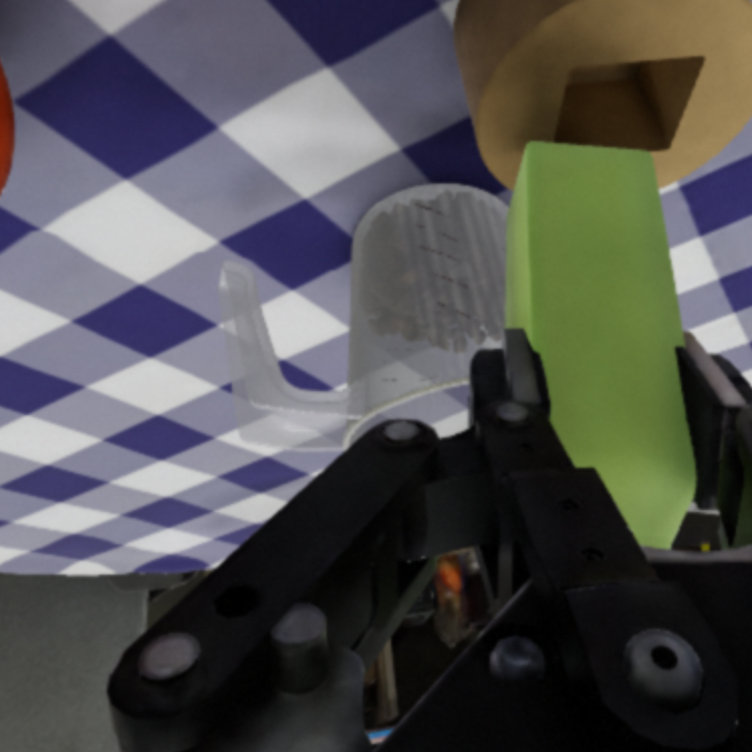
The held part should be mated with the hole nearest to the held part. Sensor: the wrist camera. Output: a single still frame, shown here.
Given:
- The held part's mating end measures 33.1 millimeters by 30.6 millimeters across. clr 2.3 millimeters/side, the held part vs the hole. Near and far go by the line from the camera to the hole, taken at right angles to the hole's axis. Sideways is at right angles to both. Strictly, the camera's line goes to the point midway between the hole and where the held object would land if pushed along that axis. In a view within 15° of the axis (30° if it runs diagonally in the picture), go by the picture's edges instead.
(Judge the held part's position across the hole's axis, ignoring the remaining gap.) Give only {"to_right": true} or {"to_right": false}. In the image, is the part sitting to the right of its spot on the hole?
{"to_right": false}

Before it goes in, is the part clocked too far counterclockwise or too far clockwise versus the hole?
clockwise

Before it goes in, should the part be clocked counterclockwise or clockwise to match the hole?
counterclockwise

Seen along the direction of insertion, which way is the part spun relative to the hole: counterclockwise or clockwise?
It's spun clockwise.

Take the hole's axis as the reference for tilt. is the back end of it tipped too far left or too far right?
left

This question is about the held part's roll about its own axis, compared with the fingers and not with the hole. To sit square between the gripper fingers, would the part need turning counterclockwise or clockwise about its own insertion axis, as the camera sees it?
Counterclockwise
